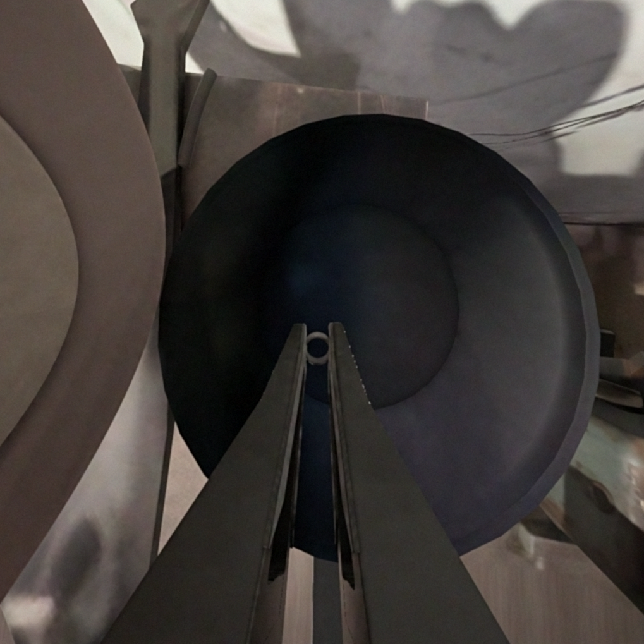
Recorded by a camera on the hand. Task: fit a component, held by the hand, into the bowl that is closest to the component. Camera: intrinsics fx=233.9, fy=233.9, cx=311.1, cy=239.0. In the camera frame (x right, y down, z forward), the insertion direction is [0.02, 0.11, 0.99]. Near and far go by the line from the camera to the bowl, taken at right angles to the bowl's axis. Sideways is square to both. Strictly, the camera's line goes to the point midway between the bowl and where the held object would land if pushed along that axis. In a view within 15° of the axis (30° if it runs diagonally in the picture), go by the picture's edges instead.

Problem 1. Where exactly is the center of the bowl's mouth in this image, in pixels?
(374, 318)

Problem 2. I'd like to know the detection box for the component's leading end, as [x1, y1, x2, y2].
[303, 331, 331, 360]

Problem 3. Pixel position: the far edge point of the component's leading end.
(323, 359)

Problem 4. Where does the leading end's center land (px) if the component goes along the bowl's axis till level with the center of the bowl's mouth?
(317, 345)

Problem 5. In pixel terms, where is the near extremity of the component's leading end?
(311, 332)

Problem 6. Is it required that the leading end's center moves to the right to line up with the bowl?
Yes

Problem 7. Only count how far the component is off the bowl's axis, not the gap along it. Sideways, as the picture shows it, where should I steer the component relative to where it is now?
Further right

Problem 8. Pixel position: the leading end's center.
(317, 346)
